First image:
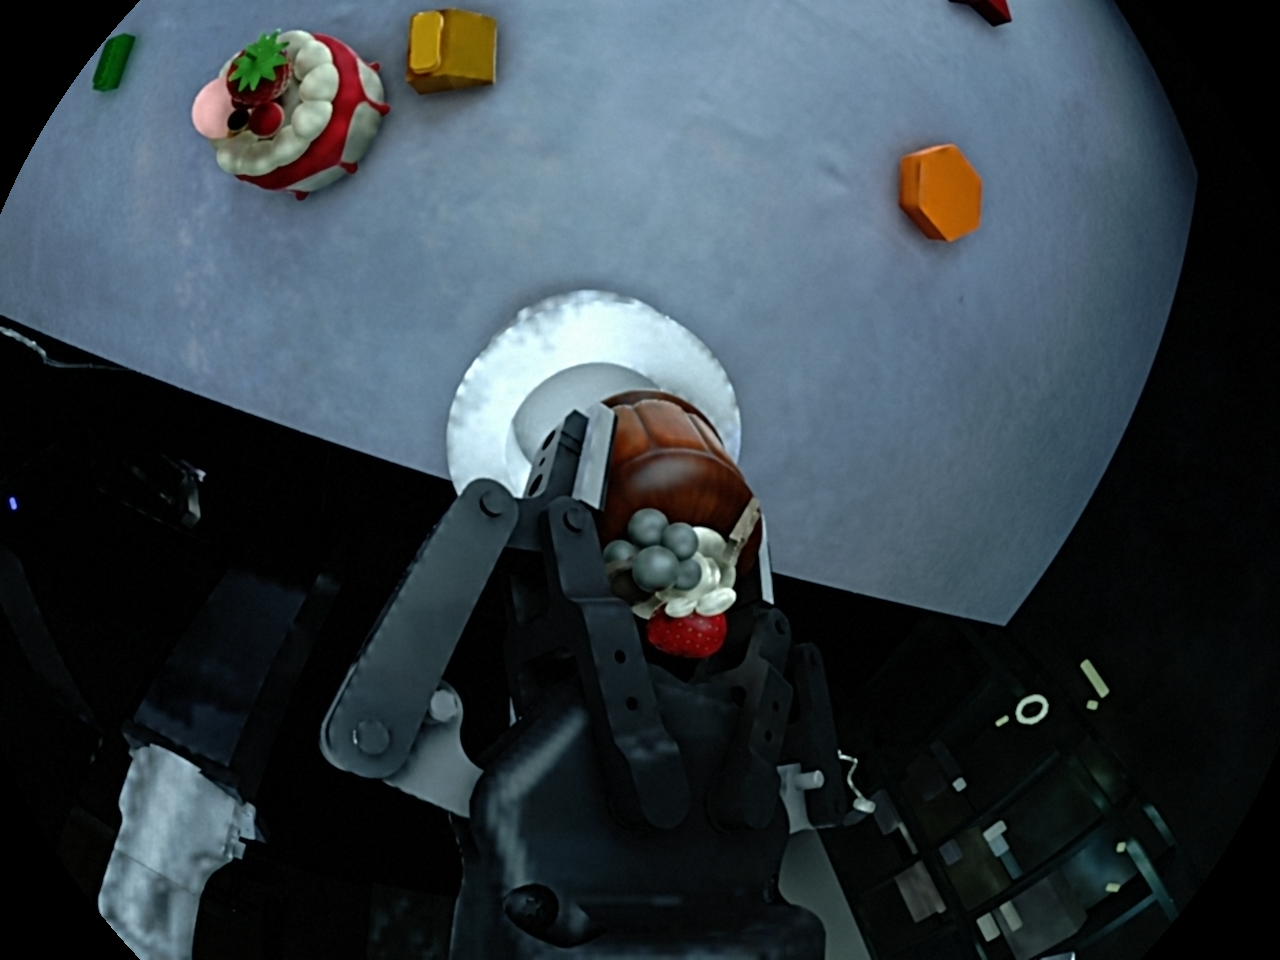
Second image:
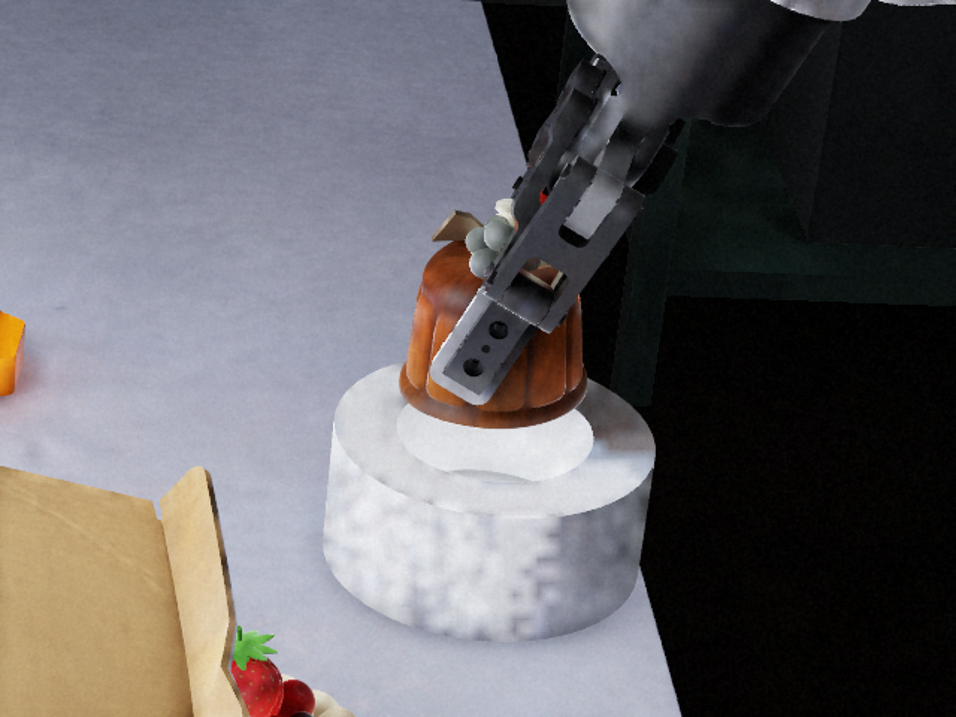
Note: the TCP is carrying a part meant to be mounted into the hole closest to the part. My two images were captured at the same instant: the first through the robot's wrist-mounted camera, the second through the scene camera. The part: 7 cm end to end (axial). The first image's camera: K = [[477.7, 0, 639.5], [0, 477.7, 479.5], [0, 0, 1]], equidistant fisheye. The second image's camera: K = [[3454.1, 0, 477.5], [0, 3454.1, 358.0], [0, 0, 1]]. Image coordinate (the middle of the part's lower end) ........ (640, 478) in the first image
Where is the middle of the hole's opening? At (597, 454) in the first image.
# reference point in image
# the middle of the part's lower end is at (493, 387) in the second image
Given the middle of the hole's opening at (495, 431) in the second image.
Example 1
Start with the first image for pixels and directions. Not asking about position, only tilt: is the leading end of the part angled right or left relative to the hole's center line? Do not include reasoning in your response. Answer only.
left
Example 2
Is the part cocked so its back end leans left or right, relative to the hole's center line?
right
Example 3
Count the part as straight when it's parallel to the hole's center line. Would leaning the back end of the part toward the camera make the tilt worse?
Yes
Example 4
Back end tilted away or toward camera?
toward
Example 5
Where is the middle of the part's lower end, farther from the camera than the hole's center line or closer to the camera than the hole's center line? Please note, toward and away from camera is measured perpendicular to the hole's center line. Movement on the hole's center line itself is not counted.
farther
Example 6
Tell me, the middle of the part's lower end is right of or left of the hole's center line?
right
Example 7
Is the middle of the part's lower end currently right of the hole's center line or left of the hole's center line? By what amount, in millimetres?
right, 12.1 mm
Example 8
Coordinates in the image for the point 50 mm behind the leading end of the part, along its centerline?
(682, 557)
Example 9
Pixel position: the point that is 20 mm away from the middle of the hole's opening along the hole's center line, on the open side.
(602, 480)
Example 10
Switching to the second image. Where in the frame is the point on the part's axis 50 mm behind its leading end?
(499, 252)
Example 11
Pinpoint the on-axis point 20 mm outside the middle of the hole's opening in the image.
(501, 379)
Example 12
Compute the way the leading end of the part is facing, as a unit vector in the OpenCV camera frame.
[-0.04, 0.89, 0.46]
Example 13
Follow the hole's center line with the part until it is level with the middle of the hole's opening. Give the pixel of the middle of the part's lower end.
(490, 408)
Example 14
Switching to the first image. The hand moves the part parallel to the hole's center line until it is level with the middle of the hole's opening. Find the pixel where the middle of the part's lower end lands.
(636, 468)
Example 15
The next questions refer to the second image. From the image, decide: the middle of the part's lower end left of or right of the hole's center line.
left
